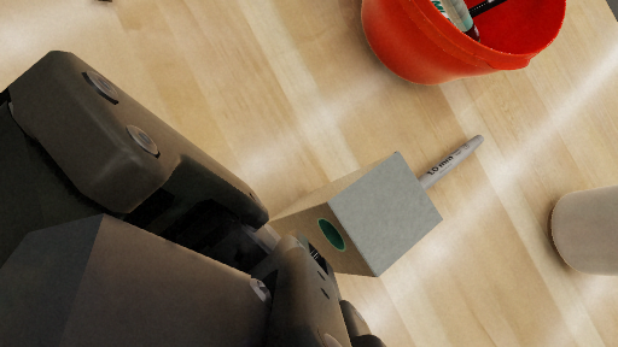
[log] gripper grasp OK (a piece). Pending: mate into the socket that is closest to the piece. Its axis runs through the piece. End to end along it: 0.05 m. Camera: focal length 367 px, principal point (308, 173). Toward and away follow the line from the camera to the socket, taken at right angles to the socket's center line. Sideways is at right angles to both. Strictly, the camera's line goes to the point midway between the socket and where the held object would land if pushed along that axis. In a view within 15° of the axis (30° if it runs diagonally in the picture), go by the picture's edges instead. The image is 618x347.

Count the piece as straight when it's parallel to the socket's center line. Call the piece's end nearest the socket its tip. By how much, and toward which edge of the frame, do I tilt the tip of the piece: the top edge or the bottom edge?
7° toward the bottom edge

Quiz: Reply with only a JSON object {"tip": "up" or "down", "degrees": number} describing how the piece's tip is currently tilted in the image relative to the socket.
{"tip": "up", "degrees": 7}
